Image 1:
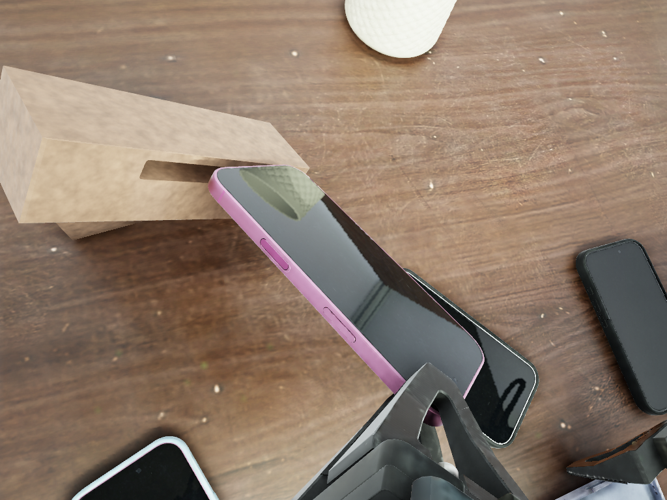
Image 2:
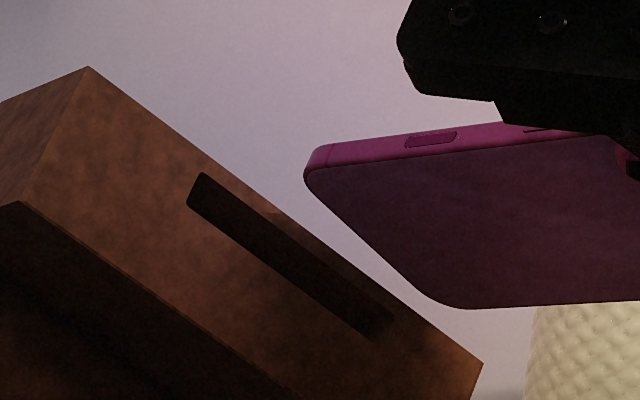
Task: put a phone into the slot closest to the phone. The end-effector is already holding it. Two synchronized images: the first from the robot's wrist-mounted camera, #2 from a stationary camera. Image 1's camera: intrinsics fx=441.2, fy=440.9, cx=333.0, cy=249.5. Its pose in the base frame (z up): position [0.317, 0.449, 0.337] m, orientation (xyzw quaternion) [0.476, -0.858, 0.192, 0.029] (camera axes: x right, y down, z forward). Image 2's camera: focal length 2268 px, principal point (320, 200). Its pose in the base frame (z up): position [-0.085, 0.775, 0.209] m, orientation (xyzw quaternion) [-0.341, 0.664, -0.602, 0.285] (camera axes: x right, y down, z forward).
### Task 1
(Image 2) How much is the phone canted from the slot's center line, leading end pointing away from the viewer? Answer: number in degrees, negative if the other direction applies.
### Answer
-6
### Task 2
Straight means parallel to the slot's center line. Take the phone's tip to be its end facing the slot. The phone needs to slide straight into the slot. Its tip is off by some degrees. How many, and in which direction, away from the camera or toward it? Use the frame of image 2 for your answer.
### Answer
6 degrees, toward the camera.
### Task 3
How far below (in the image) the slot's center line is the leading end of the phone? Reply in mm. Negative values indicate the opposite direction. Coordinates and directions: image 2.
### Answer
-2.7
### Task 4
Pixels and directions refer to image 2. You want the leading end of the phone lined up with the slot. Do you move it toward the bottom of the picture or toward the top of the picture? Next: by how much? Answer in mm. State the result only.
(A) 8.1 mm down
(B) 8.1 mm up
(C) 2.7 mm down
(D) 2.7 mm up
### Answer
C
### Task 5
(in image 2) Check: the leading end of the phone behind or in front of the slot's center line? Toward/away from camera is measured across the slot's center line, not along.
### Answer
behind
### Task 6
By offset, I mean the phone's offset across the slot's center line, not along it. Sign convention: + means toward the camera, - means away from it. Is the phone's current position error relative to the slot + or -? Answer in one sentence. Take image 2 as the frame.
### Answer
The error is -.
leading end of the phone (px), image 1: (252, 170)
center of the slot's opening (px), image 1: (210, 174)
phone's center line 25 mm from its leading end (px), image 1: (283, 202)
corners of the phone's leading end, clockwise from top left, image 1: (214, 166), (288, 163), (282, 173), (207, 179)
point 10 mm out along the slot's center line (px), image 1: (220, 187)
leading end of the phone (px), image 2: (369, 232)
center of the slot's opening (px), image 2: (293, 261)
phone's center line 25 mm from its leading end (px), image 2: (435, 226)
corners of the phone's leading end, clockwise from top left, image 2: (310, 161), (435, 277), (426, 300), (299, 185)
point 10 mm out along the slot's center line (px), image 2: (314, 256)
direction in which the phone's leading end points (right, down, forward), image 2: [-0.70, 0.08, 0.71]
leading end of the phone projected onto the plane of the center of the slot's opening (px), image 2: (340, 239)
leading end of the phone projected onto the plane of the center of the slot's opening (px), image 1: (239, 154)
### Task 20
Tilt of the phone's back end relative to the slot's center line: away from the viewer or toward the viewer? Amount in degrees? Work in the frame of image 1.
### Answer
away, 7 degrees
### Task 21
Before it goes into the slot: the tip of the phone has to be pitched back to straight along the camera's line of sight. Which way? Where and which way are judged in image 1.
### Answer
Away from the lens
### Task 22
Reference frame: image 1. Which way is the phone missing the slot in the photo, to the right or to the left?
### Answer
It's missing it to the right.
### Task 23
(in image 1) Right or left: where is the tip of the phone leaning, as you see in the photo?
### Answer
left
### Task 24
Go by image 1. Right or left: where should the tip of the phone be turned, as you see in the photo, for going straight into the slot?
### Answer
right
